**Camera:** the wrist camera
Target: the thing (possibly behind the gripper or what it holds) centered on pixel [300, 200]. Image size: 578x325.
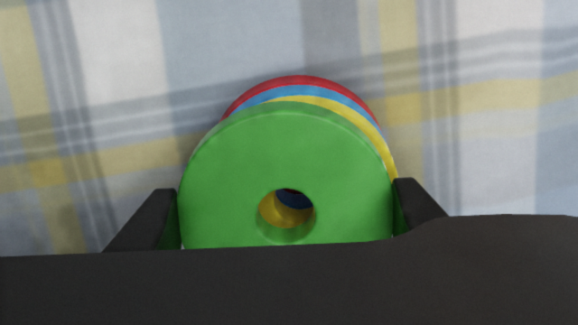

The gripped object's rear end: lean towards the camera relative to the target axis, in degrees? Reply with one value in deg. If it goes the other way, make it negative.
+3

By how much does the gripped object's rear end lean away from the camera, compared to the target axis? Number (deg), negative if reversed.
-3

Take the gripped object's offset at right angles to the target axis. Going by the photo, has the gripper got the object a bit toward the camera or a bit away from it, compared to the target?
A bit toward the camera, 3 mm.

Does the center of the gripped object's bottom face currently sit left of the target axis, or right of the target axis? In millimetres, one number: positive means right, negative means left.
-3

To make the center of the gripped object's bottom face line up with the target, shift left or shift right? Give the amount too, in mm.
3 mm right

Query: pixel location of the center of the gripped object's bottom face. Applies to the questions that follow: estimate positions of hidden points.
(285, 201)

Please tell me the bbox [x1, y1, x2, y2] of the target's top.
[200, 105, 400, 285]

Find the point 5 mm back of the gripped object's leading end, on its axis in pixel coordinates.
(285, 211)

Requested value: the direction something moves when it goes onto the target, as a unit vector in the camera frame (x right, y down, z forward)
[-0.01, -0.39, 0.92]

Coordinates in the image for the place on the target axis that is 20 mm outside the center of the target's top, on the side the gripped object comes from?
(303, 246)

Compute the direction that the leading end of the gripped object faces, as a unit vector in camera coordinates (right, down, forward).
[0.00, -0.34, 0.94]

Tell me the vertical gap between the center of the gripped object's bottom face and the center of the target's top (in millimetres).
7

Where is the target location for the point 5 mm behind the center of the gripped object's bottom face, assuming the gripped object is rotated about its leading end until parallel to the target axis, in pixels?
(285, 212)

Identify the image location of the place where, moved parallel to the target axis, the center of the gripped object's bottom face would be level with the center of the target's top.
(285, 188)
